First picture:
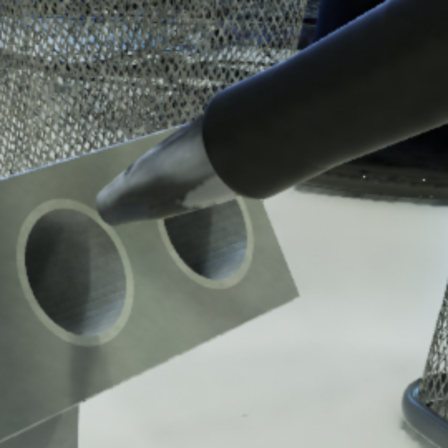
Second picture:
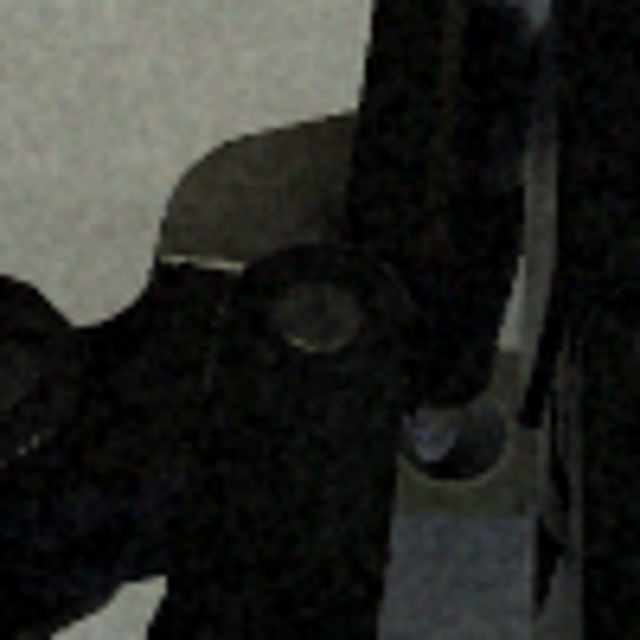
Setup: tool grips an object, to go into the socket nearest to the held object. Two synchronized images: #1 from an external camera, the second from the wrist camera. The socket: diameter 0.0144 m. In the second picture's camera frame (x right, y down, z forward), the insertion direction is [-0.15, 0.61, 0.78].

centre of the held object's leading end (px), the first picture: (110, 207)
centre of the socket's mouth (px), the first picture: (77, 271)
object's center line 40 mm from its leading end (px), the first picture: (418, 63)
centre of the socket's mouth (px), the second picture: (451, 432)
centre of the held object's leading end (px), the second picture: (430, 446)
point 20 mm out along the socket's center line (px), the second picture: (466, 349)
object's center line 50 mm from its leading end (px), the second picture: (469, 204)
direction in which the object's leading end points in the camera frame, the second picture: [-0.15, 0.60, 0.78]
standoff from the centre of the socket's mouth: 5.2 mm
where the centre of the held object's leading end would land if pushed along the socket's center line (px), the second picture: (427, 465)
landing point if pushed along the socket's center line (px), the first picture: (79, 222)
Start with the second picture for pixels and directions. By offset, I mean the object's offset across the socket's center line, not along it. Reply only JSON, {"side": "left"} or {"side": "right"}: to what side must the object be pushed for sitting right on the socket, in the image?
{"side": "right"}
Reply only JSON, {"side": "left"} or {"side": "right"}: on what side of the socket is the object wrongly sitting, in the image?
{"side": "left"}
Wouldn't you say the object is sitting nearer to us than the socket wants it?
Yes
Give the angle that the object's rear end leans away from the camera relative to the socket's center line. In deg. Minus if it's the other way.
-1
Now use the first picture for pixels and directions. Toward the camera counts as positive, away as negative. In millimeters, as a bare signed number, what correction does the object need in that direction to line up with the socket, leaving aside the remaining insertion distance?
3.3
